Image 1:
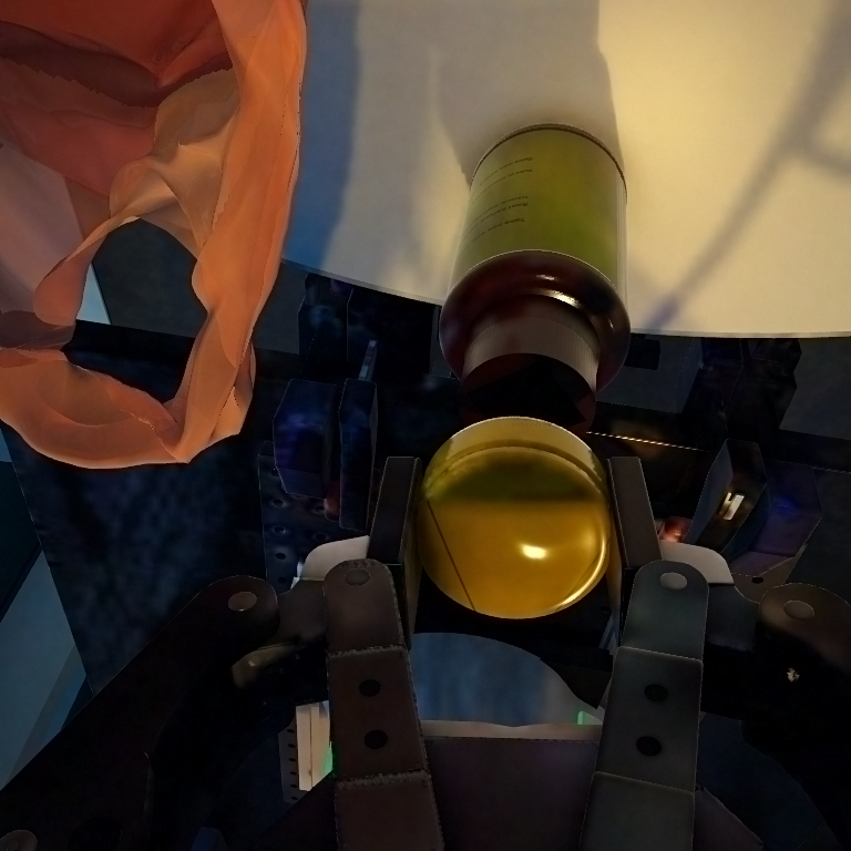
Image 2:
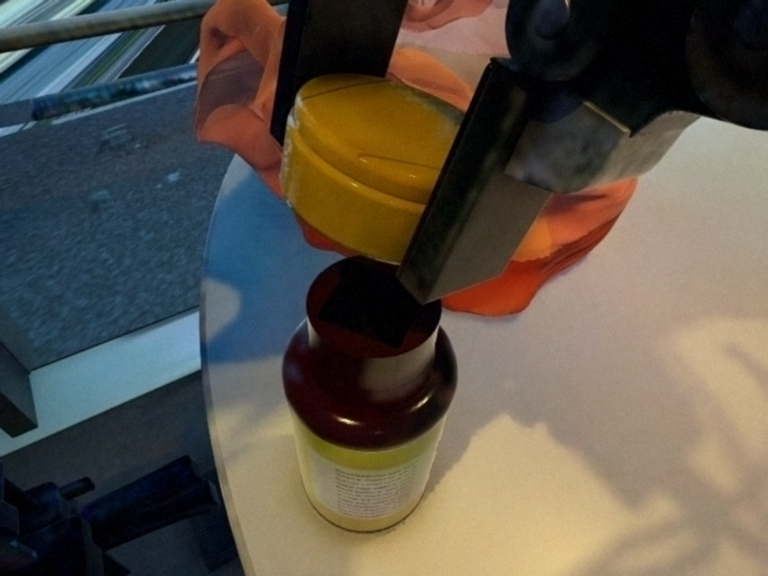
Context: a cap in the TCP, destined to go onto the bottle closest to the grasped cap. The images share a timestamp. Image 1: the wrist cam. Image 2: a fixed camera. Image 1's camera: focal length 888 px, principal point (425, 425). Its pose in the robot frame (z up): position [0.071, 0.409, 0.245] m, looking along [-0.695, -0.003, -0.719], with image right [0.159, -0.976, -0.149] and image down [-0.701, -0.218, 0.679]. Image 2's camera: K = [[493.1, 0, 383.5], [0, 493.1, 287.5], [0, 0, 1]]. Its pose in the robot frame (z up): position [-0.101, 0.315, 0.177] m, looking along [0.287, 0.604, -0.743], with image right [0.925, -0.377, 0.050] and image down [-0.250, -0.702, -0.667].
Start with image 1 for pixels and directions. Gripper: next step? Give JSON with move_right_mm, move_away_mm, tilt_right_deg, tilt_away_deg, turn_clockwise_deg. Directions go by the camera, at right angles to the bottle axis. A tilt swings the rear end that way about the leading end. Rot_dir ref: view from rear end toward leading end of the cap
{"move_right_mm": 0.4, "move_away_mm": 0.5, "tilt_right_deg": -2, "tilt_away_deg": 16, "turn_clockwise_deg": 0}
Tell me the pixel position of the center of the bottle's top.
(525, 406)
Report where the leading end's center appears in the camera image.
(514, 499)
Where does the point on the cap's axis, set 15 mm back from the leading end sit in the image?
(513, 540)
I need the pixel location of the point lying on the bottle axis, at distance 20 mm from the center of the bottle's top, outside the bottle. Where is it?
(519, 466)
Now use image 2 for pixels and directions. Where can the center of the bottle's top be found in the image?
(374, 301)
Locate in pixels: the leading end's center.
(381, 197)
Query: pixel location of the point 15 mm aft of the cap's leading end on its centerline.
(407, 127)
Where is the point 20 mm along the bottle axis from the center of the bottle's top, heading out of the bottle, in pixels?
(378, 240)
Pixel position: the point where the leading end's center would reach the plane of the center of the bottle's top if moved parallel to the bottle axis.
(375, 299)
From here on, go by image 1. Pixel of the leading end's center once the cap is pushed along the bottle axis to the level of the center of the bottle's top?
(524, 404)
